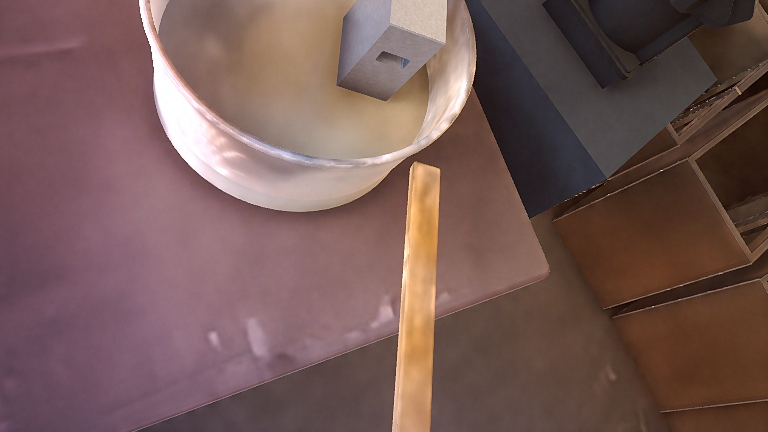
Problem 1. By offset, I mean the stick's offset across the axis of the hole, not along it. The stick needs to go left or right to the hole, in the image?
Left
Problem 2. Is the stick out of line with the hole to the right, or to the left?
right
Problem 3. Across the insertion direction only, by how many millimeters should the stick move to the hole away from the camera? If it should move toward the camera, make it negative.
+10 mm
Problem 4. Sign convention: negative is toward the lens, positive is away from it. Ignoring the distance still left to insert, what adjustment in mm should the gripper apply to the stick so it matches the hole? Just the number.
10
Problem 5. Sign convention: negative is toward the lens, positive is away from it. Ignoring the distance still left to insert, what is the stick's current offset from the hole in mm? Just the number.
-10
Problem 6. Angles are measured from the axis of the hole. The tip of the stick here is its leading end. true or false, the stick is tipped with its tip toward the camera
false
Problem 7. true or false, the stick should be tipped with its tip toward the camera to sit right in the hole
true
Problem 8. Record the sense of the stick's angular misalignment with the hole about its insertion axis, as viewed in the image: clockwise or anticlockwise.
anticlockwise
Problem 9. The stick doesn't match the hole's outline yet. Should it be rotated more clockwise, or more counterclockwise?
It should be rotated more clockwise.
